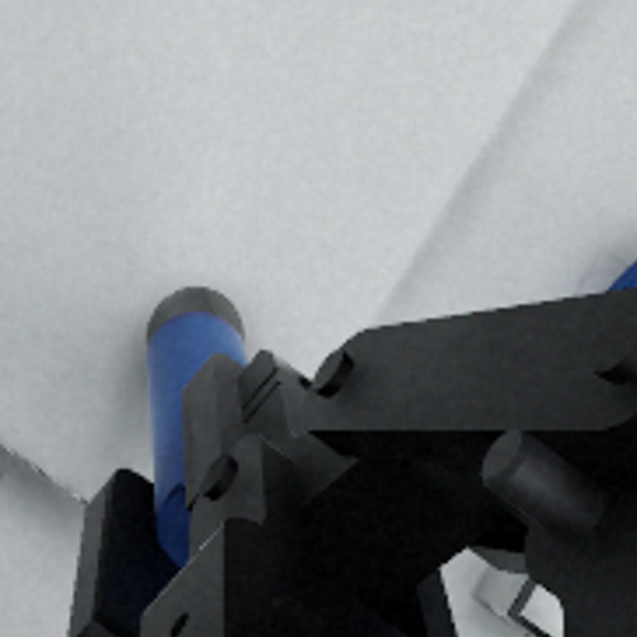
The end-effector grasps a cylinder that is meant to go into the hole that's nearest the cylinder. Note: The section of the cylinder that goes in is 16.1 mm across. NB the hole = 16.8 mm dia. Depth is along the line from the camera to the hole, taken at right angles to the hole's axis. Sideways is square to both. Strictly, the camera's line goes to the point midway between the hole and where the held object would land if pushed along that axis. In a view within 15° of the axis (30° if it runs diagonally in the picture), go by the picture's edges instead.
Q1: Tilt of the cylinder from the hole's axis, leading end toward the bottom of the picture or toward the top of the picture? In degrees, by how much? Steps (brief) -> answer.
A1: Leading end at [195, 356]
10 mm back along its center line: [199, 383]
If it were straight, that would be at [214, 363]
The difference has a component of 23.9 px toward the bottom of the picture
At about 6.56 px/mm, that's 23.9 / 6.56 = 3.6 mm
Its rear end leans asin(3.6 / 10) = 21° that way, so its leading end points toward the top of the picture
Answer: up, 21°
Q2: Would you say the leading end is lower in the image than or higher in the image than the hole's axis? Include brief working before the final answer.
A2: Leading end at [195, 356], hole at [195, 338]
Gap along the axis ≈ 5.0 mm
Pushed straight in, it lands at [185, 352]
Its miss has a component of 17.2 px toward the bottom of the picture
Scale that way ≈ 6.13 px/mm
Offset = 17.2 / 6.13 = 2.8 mm
Answer: lower
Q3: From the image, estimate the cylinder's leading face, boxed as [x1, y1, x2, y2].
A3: [145, 310, 244, 401]
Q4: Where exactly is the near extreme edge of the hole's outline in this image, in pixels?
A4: [149, 321]
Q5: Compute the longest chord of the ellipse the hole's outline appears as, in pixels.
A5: 103 px
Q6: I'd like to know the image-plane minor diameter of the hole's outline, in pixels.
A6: 97 px
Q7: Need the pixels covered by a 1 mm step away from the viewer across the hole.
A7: 5.8
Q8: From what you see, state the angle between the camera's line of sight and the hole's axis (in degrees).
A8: 19°
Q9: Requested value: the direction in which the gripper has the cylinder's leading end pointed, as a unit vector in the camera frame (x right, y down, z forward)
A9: [0.00, -0.25, 0.97]
